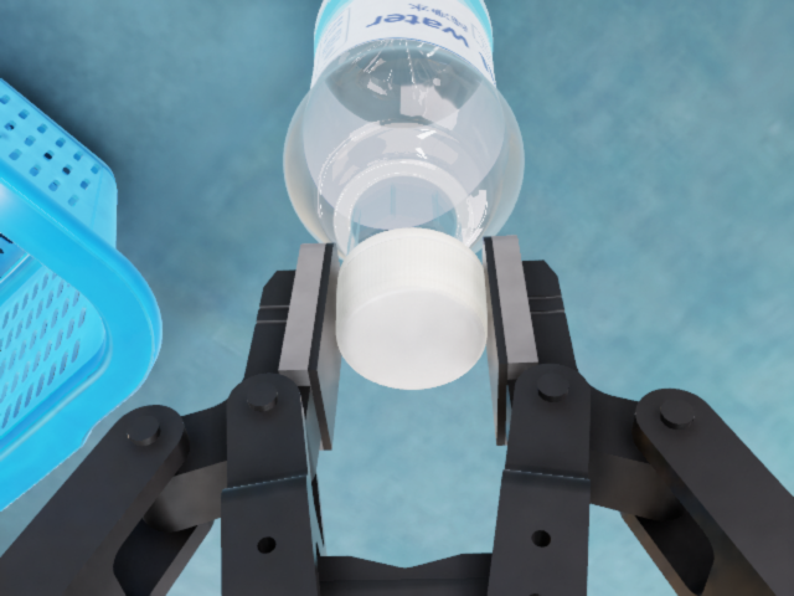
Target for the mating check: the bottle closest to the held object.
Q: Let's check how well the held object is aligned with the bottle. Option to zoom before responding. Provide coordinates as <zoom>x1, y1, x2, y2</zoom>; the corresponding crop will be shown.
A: <zoom>260, 140, 530, 410</zoom>
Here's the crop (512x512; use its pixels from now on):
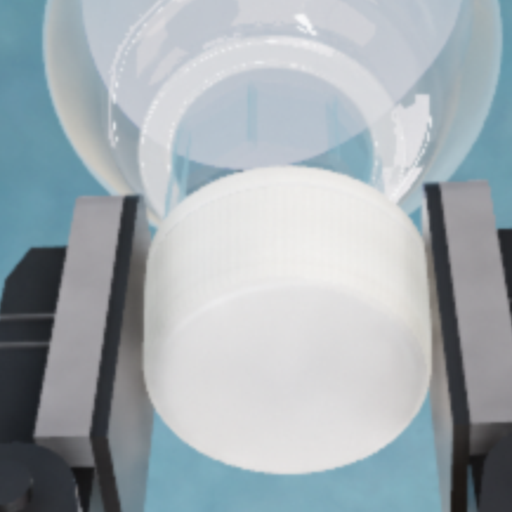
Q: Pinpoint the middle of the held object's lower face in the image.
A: (287, 275)
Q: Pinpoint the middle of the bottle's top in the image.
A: (273, 239)
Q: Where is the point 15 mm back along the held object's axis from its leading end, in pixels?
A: (287, 372)
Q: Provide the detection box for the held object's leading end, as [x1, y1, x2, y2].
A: [146, 163, 429, 374]
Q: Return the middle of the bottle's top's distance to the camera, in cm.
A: 17.7 cm
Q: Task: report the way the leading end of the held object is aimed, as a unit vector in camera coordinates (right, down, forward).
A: [0.02, -0.68, 0.74]
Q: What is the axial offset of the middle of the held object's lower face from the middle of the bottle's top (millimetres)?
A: 3 mm
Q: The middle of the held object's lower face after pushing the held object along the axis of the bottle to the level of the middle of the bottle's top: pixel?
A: (287, 259)
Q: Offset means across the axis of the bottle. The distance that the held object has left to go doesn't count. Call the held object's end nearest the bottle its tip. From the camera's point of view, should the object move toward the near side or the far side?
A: Toward the near side.
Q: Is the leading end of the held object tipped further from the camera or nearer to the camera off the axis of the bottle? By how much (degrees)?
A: Nearer, 7 degrees
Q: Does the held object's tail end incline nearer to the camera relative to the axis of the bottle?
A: No
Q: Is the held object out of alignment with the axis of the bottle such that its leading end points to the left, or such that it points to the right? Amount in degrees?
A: Right, 1 degree
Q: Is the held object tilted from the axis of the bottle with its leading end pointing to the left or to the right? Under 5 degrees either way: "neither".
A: neither
